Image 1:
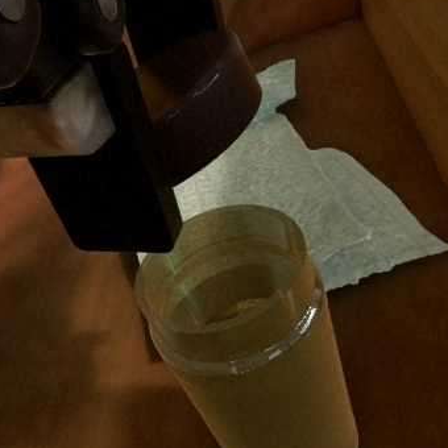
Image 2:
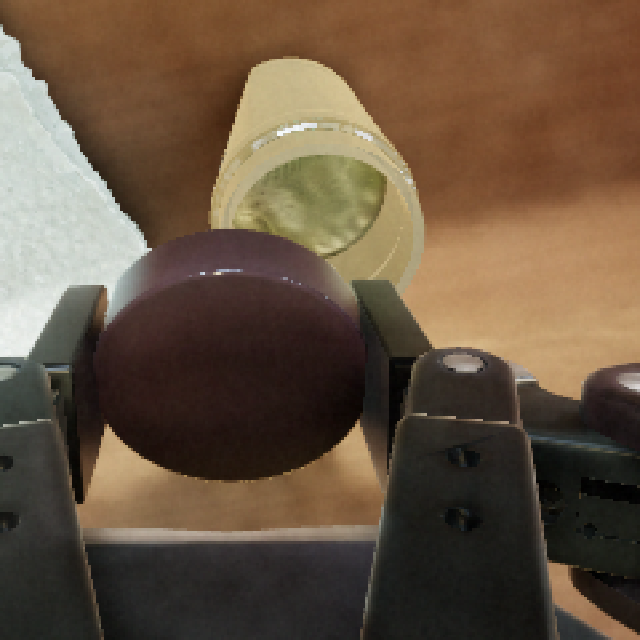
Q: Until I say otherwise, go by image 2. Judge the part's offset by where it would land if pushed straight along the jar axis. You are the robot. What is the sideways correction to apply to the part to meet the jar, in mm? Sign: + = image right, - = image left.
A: +18.2 mm
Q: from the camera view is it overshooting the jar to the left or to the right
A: to the left
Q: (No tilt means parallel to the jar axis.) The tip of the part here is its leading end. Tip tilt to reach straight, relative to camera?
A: 11.0° away from the camera.
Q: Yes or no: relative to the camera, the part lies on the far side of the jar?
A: Yes
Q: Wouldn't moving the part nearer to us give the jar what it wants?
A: Yes
